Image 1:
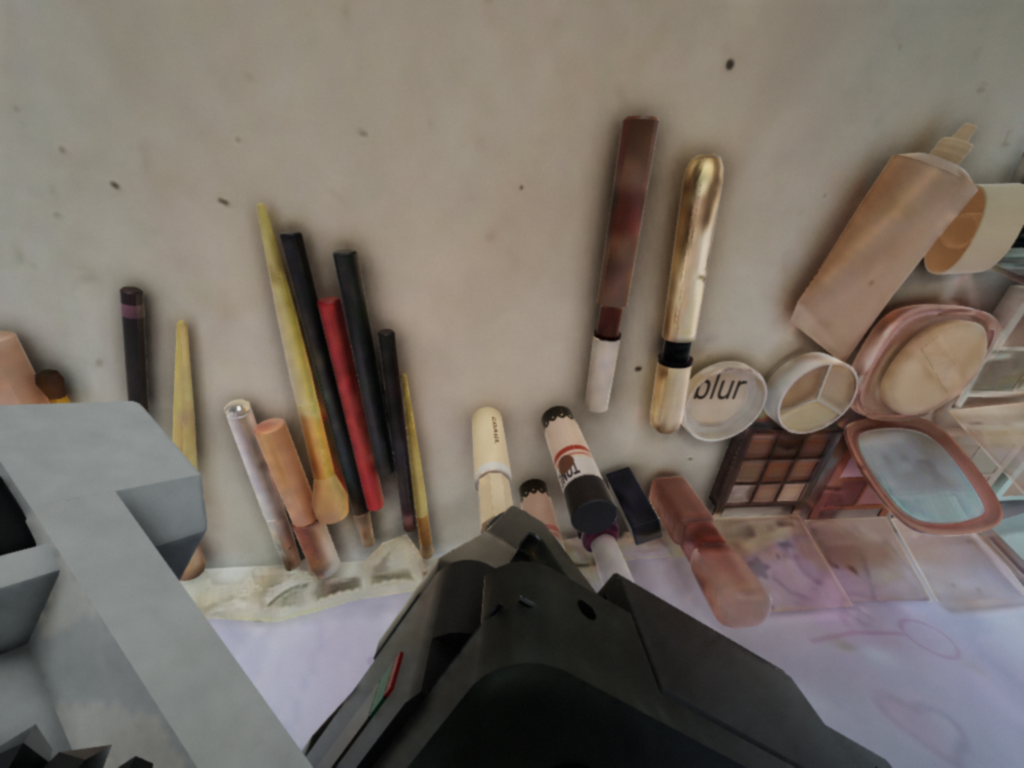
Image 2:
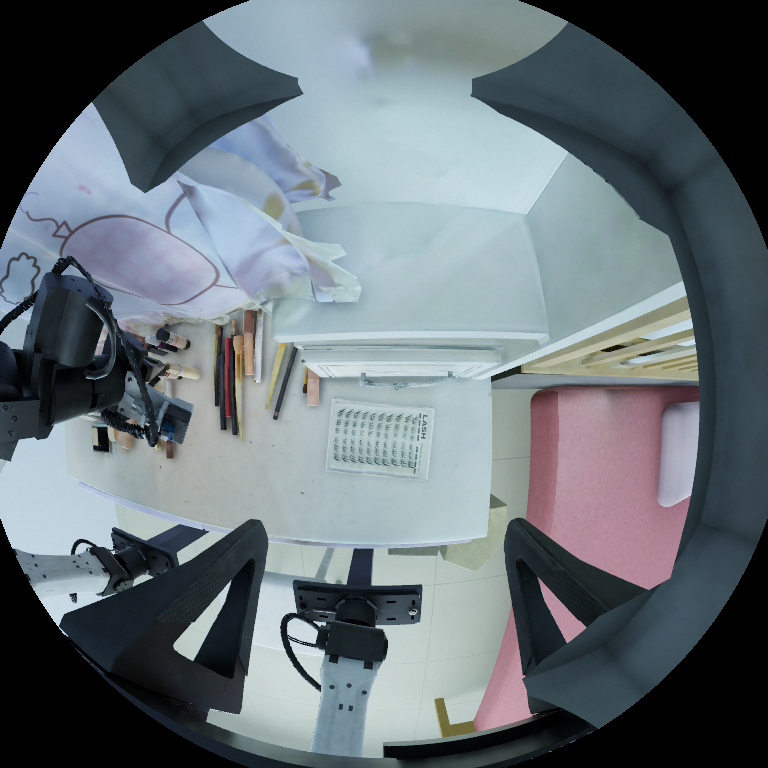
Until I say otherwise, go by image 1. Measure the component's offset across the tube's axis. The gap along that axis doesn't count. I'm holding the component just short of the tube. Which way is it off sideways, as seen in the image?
Right.
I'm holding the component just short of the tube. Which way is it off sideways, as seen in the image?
Right.
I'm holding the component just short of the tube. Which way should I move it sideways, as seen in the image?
Left.
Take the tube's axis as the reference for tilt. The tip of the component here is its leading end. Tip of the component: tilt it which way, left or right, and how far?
12° to the right
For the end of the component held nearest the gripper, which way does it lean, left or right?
right
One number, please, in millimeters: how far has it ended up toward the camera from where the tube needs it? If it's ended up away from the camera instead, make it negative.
+4.9 mm
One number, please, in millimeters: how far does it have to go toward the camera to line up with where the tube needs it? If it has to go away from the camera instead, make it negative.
-4.9 mm
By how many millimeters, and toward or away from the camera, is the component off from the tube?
4.9 mm toward the camera.
